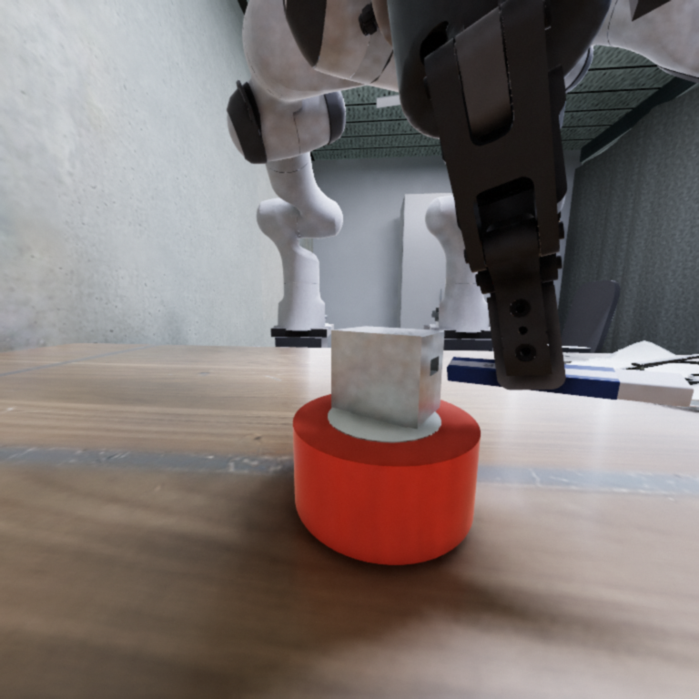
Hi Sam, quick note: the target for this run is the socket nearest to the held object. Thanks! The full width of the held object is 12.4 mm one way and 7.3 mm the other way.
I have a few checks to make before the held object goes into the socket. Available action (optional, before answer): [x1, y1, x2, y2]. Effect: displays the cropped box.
[400, 320, 500, 420]
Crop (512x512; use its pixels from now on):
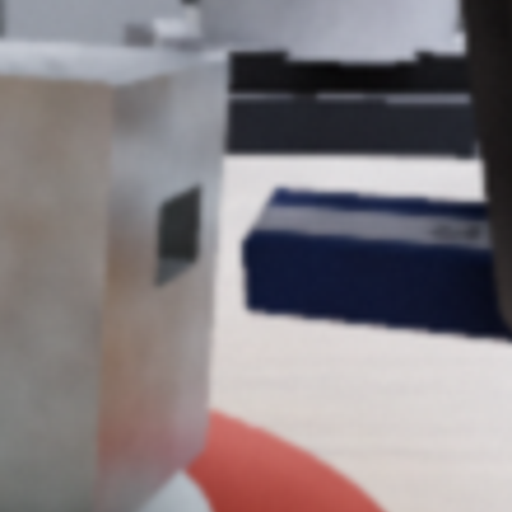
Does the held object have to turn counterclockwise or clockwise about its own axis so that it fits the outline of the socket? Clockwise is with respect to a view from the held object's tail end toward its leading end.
Clockwise
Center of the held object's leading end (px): (258, 248)
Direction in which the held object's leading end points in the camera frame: [-0.83, -0.06, 0.55]
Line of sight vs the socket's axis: 74°
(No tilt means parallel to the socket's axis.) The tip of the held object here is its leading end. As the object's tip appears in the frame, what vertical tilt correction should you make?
Tip tilted up
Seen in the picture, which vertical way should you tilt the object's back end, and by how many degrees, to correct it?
Down, 2°
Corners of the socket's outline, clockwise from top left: (160, 203), (202, 182), (197, 263), (155, 290)
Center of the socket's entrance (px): (179, 234)
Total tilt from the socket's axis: 2°
